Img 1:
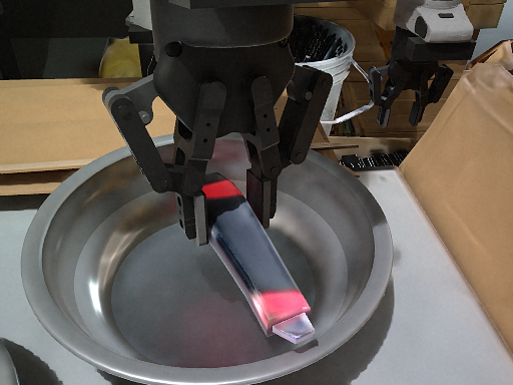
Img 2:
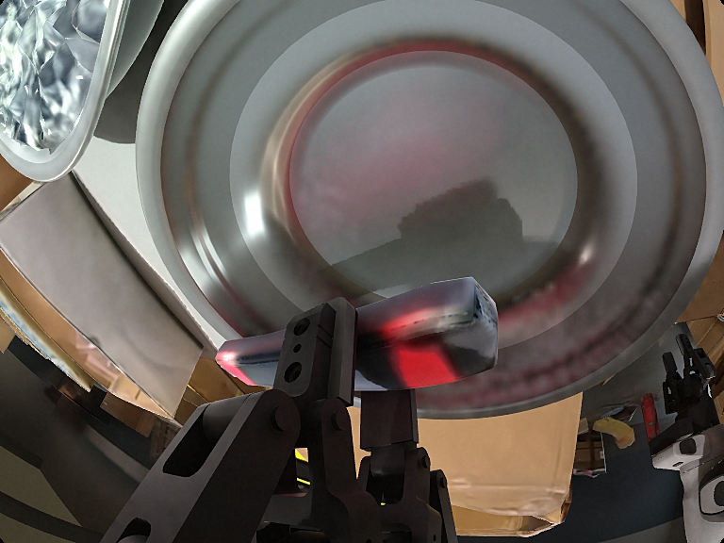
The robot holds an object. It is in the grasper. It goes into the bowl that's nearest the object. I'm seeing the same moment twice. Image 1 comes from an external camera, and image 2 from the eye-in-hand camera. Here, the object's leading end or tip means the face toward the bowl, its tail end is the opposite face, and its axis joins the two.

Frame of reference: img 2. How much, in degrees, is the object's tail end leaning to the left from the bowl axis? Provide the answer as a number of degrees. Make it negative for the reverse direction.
1
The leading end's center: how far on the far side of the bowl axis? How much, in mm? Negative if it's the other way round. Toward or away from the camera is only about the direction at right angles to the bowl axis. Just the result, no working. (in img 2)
27.9
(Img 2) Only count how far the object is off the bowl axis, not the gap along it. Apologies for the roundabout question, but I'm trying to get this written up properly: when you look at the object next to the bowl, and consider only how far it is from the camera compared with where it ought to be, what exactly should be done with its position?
Move it closer to the camera
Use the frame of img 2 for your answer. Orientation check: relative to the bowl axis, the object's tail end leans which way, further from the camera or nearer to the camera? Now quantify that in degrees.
0°
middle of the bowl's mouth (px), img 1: (212, 219)
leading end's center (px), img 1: (241, 248)
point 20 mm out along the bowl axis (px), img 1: (211, 197)
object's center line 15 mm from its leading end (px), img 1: (241, 232)
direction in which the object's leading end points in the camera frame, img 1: [-0.02, 0.78, 0.63]
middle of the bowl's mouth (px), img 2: (429, 300)
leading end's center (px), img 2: (338, 340)
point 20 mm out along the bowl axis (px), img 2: (425, 345)
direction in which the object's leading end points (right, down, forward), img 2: [0.22, -0.68, 0.70]
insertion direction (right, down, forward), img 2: [0.19, -0.68, 0.71]
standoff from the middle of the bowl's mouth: 7.5 mm
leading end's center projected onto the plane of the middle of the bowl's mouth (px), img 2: (342, 326)
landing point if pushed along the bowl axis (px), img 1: (241, 257)
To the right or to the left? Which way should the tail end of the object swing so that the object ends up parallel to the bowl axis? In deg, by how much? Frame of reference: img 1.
0°
